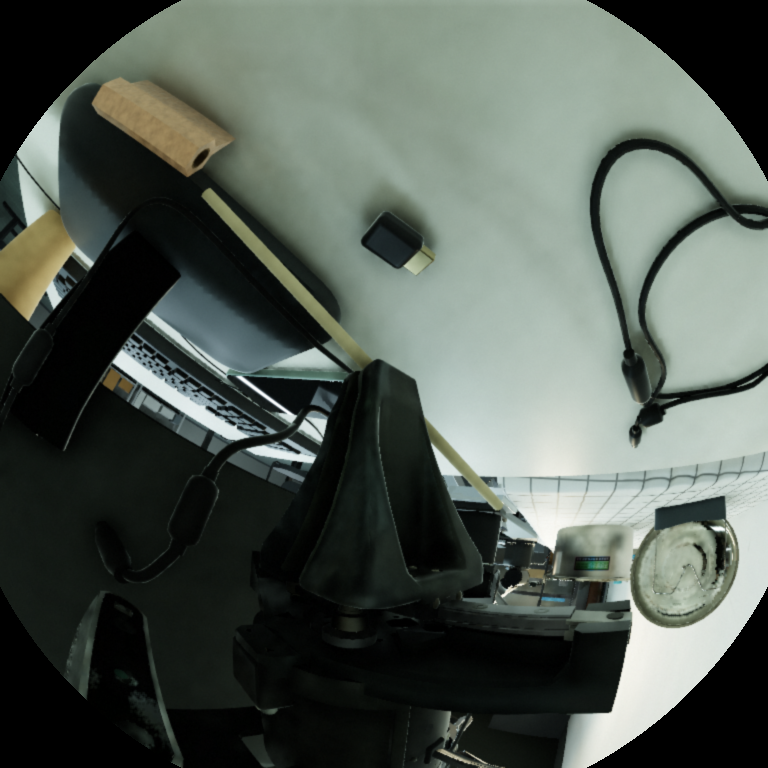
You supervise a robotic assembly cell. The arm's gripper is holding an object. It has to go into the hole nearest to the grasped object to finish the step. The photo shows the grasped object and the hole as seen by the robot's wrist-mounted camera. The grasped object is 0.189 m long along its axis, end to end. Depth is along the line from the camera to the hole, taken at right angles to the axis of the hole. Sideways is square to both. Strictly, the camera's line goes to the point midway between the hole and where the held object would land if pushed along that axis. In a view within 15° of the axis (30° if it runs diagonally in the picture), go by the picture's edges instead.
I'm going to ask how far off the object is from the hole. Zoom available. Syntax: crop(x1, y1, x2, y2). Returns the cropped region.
crop(170, 110, 310, 250)
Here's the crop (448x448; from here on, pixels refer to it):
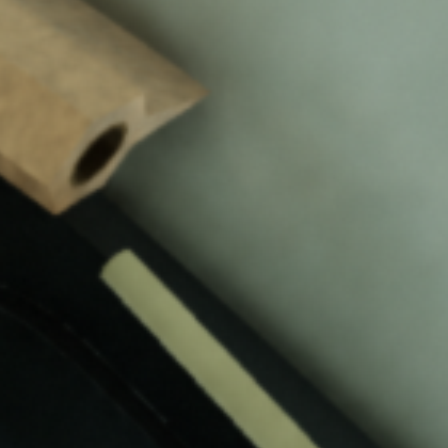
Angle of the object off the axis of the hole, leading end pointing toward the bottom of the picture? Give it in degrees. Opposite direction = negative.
-7
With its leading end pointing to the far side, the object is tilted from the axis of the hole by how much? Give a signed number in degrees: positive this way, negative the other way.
13
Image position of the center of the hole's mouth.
(98, 154)
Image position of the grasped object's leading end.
(117, 265)
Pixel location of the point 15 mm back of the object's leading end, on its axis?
(194, 347)
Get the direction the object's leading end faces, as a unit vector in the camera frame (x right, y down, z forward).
[-0.64, -0.69, -0.34]
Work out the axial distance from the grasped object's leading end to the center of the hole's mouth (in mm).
11.4
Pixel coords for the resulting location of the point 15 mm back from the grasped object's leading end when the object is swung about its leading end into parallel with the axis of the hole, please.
(213, 339)
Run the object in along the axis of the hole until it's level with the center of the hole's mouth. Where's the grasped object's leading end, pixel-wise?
(48, 213)
